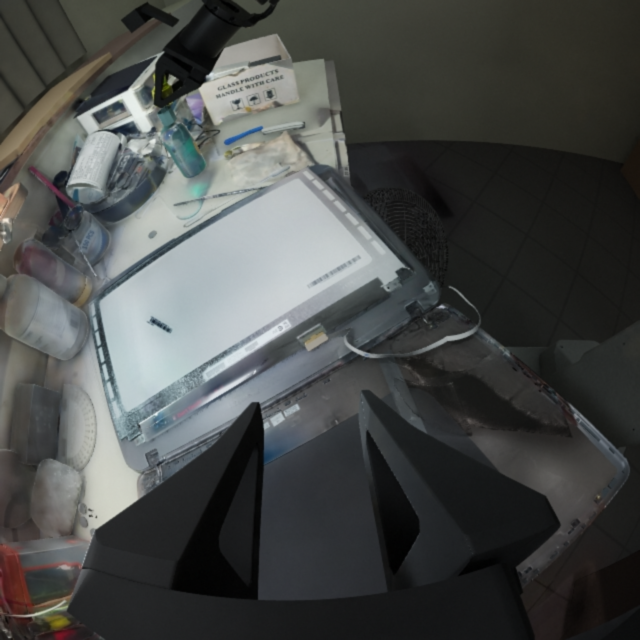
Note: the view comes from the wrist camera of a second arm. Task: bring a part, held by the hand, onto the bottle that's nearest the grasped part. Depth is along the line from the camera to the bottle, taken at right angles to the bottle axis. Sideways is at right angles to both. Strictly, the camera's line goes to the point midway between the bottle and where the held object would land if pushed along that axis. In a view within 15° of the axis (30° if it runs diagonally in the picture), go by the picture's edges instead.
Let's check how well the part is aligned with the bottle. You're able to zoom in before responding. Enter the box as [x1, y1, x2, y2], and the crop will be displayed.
[110, 50, 210, 150]
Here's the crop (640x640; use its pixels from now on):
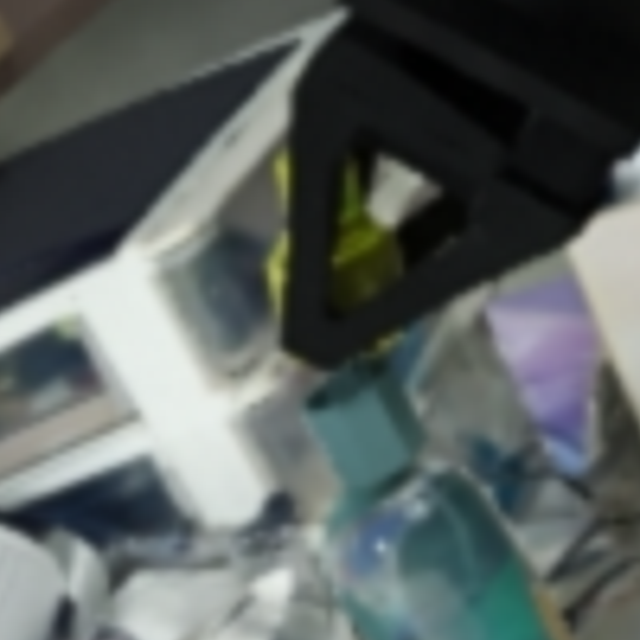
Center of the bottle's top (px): (344, 385)
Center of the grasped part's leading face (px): (348, 337)
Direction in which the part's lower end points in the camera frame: [-0.14, 0.38, 0.91]
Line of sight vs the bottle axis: 70 degrees
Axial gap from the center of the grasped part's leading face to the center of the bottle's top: 10 mm
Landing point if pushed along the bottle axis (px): (366, 372)
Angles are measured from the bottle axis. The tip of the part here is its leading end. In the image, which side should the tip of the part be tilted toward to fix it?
Right
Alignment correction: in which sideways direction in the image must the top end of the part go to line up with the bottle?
Left
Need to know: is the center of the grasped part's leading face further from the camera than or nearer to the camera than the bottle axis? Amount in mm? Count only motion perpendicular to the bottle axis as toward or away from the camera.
Can't tell exactly from this view: probably between 11 mm nearer and 9 mm further. I'd look again from closer, or from another side.
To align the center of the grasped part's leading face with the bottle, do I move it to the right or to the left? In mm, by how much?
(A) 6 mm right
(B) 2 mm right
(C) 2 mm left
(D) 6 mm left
D
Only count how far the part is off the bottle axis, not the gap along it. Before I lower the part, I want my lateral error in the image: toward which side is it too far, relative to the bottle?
The right.
